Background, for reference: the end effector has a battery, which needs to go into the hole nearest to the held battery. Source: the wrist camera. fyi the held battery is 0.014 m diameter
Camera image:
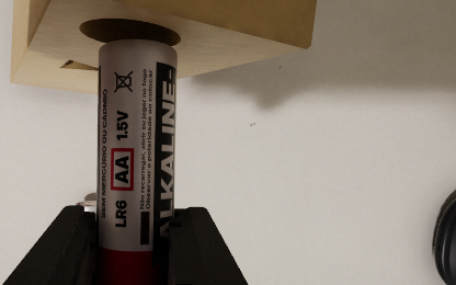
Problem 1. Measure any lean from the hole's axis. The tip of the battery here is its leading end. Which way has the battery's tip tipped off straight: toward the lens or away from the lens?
Away from the lens, by 5°.
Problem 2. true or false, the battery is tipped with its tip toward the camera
false
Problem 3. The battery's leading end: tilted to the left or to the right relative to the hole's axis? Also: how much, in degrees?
Left, 4°
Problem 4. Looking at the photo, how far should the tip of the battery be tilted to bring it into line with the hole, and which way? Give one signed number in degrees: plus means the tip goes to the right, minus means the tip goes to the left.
4°
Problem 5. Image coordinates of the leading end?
(138, 50)
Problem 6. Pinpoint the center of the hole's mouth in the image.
(130, 35)
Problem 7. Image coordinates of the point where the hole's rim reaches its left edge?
(79, 29)
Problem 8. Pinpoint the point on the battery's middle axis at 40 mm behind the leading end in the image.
(134, 271)
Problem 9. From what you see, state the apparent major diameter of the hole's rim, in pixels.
102 px
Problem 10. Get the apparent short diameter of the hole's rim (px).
28 px
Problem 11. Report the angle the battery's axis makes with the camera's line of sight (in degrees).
73°
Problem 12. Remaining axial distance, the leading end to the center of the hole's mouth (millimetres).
2 mm
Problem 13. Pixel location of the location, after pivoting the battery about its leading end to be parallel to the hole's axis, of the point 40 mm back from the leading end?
(120, 265)
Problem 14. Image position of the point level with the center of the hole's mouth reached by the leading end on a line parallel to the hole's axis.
(139, 36)
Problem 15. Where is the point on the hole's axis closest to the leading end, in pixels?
(129, 49)
